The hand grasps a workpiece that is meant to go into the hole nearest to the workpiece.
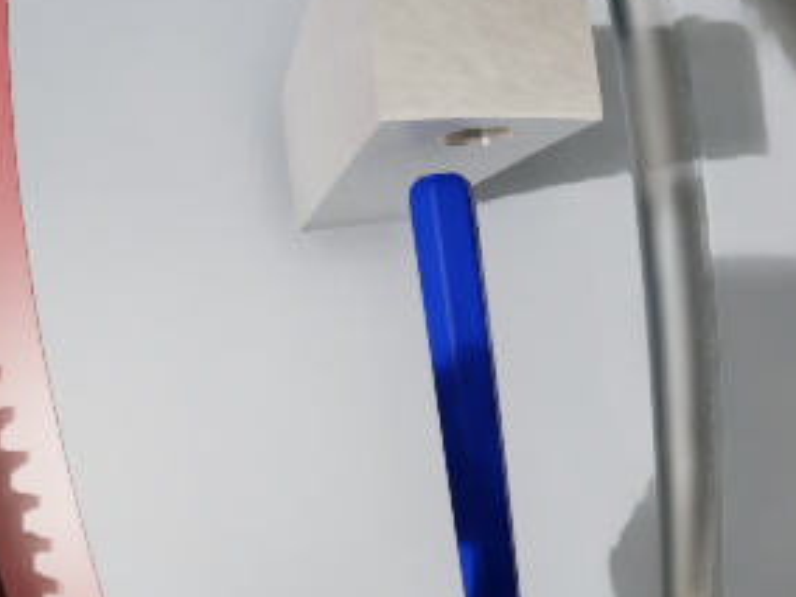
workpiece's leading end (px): (438, 174)
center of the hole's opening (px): (477, 136)
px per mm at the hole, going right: 10.4
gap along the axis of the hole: 3.5 mm
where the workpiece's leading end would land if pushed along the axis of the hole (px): (434, 141)
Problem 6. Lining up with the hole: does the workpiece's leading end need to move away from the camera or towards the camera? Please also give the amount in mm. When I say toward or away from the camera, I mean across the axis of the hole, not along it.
0.1 mm away
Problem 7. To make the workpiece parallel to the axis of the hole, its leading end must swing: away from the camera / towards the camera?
away
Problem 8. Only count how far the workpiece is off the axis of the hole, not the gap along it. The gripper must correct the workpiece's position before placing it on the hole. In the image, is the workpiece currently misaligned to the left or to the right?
To the left
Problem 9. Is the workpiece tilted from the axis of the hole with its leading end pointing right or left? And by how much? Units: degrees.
1 deg left
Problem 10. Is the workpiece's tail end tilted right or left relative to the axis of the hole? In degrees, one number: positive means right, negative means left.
1
